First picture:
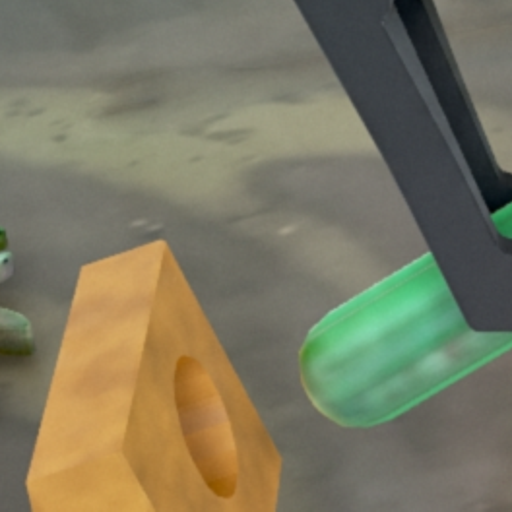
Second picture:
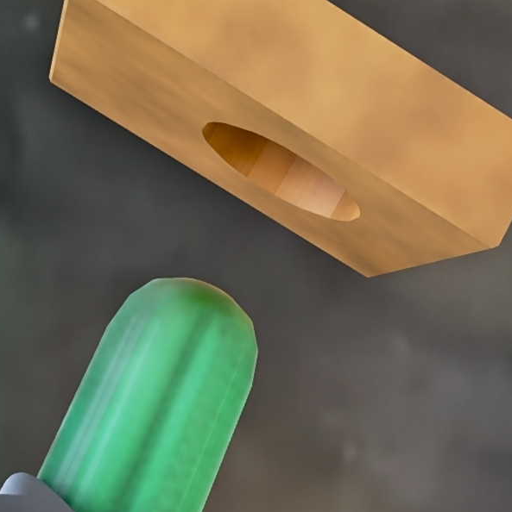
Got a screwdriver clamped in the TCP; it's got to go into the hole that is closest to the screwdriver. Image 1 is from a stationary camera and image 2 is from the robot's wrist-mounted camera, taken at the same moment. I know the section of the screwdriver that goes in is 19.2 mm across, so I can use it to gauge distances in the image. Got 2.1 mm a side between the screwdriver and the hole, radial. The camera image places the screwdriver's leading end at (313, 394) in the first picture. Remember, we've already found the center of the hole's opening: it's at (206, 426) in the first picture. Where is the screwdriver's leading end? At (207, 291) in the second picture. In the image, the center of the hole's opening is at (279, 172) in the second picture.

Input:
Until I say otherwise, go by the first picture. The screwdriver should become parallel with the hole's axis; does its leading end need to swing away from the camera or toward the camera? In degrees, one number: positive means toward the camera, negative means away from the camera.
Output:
2
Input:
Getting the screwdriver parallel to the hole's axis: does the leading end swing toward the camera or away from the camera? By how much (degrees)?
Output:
Toward, 2°
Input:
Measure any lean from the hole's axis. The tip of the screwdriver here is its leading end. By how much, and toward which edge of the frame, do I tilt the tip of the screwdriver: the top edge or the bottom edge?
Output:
12° toward the top edge
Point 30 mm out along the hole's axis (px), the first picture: (381, 369)
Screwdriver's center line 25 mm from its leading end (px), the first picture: (445, 315)
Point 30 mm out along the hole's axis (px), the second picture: (164, 372)
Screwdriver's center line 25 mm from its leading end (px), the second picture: (127, 474)
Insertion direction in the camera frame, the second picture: [0.49, -0.83, 0.26]
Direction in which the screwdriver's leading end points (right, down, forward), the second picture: [0.36, -0.83, 0.43]
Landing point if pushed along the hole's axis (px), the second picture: (276, 171)
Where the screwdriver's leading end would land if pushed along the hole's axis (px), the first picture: (206, 429)
